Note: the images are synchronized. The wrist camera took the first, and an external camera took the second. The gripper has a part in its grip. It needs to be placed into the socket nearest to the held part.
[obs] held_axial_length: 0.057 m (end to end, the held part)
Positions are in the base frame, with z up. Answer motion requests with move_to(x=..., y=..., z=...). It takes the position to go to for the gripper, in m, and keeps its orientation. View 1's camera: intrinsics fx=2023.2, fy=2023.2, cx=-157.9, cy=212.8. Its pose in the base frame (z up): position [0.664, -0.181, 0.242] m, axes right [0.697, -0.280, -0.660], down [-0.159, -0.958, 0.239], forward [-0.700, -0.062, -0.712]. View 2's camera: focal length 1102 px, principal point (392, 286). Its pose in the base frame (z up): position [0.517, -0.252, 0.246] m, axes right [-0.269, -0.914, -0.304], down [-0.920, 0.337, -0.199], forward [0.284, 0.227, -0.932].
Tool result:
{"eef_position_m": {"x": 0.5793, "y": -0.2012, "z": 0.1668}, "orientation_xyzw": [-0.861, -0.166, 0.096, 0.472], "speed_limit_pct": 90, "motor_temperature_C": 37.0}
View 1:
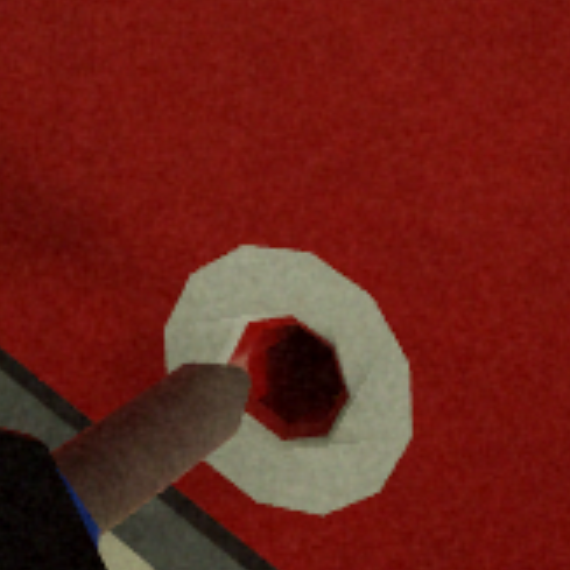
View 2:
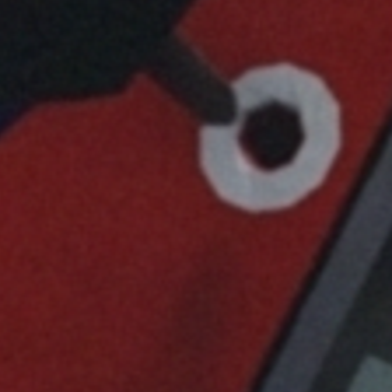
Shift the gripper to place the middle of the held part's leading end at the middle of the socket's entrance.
move_to(x=0.5782, y=-0.2034, z=0.1600)
